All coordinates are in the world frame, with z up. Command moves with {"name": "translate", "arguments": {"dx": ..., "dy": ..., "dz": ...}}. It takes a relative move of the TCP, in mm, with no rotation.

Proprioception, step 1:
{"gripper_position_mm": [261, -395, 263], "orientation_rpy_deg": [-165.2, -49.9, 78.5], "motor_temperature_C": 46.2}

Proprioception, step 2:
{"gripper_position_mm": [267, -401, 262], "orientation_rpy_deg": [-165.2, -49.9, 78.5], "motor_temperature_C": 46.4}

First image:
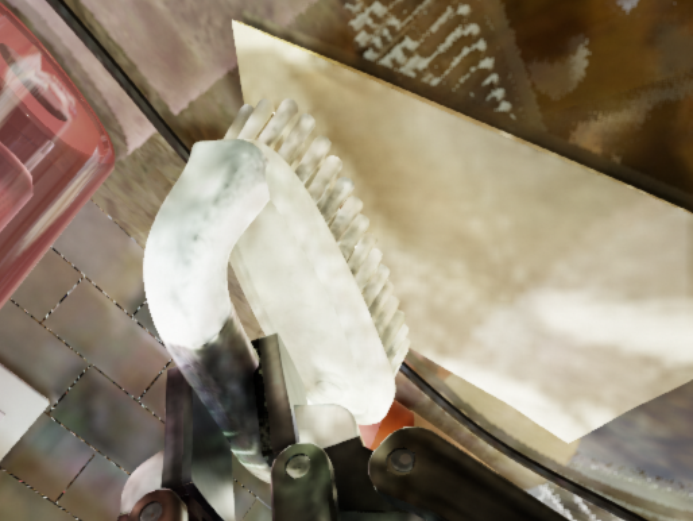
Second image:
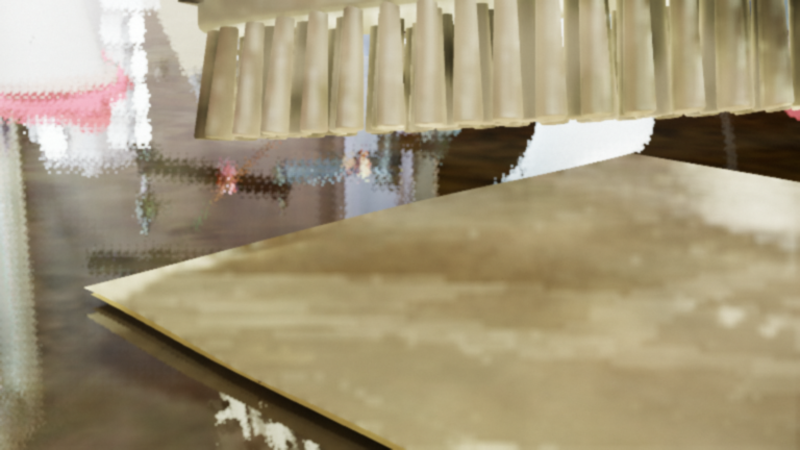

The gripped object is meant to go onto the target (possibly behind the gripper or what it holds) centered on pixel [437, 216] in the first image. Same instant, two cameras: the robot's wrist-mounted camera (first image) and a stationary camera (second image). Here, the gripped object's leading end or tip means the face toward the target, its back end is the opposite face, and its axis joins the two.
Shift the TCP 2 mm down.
{"name": "translate", "arguments": {"dx": 0, "dy": 0, "dz": -2}}

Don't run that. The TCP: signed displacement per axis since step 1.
[6, -6, -1]
